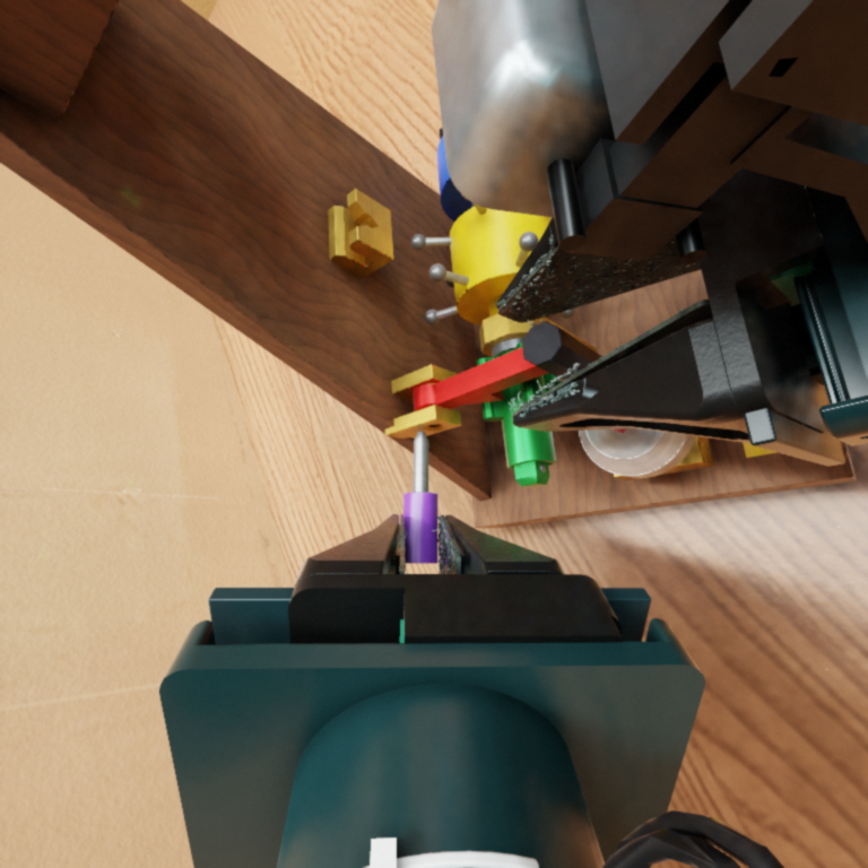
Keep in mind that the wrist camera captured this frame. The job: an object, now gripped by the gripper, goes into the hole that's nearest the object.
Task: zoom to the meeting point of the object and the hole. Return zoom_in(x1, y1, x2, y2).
zoom_in(340, 400, 460, 520)
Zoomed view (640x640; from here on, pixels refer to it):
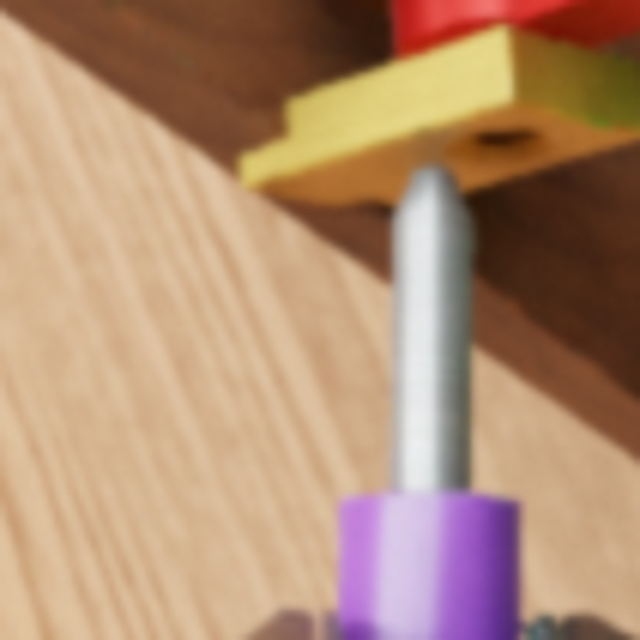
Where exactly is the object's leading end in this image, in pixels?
(433,169)
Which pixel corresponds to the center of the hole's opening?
(501,145)
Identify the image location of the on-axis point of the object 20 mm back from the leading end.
(430,434)
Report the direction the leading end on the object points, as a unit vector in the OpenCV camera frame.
[0.00, -0.97, 0.24]
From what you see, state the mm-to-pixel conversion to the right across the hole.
13.4
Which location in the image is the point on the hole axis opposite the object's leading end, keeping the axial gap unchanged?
(502,163)
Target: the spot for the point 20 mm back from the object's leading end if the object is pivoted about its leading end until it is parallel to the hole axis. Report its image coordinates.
(454,433)
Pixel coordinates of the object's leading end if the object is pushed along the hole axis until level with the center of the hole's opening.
(432,151)
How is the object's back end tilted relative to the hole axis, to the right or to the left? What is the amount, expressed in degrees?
5 deg left
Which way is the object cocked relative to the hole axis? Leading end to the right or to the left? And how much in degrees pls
5 deg right
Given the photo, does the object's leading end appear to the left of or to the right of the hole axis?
left
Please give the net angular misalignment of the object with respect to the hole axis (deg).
5
